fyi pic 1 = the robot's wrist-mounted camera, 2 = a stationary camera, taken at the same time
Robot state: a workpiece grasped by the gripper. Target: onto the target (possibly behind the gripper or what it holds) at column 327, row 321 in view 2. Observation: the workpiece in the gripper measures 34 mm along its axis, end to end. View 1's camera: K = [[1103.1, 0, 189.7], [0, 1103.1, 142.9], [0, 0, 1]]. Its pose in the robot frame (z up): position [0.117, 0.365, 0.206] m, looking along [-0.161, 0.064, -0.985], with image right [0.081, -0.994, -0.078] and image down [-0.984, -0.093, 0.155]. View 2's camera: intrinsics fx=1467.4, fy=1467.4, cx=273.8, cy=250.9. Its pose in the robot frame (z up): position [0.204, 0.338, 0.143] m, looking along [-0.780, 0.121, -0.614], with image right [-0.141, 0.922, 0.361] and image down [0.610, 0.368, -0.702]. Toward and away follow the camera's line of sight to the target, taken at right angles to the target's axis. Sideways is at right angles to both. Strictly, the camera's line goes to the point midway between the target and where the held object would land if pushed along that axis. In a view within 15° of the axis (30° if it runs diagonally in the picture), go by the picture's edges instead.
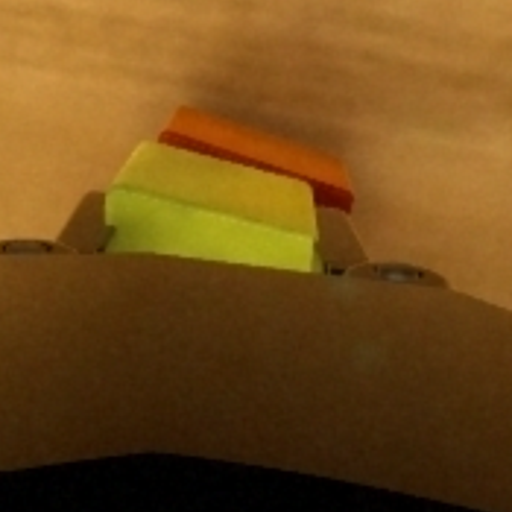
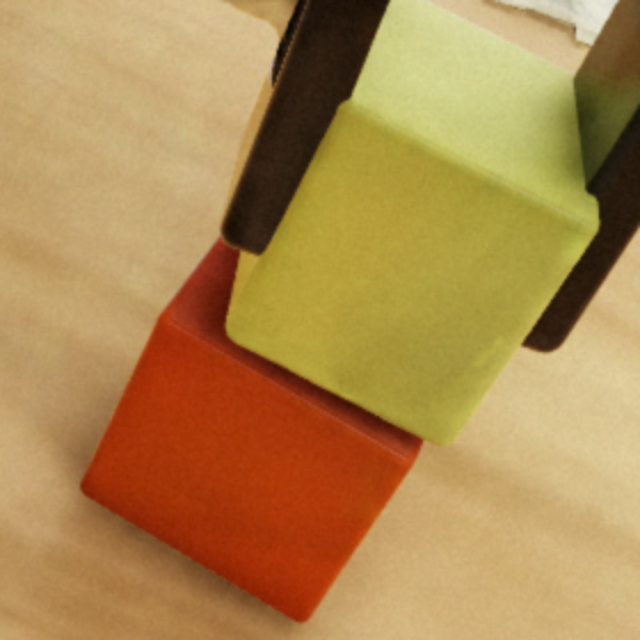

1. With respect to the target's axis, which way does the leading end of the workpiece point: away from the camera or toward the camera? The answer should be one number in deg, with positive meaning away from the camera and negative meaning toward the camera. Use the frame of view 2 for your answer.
-1
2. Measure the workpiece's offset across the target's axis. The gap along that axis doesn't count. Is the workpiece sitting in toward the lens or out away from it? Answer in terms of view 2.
out
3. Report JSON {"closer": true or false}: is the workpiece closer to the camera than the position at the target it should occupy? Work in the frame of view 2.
{"closer": false}
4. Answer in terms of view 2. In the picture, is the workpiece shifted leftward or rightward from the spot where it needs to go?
It's shifted rightward.
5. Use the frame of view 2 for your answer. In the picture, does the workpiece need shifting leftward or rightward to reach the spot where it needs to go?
It needs shifting leftward.
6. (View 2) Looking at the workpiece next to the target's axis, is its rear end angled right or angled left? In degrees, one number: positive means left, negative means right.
+1
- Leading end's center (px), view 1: [219, 247]
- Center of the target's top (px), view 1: [230, 243]
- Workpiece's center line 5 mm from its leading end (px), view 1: [218, 255]
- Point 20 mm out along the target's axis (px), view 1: [224, 277]
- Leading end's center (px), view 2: [345, 315]
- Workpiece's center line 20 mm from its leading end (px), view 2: [415, 188]
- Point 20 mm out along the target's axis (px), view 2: [397, 197]
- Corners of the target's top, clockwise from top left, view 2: [252, 193], [479, 326], [414, 468], [156, 315]
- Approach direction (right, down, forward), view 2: [-0.36, 0.70, 0.61]
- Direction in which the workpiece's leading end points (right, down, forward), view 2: [-0.35, 0.72, 0.60]
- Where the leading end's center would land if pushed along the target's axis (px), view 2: [340, 323]
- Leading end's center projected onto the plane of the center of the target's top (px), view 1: [220, 244]
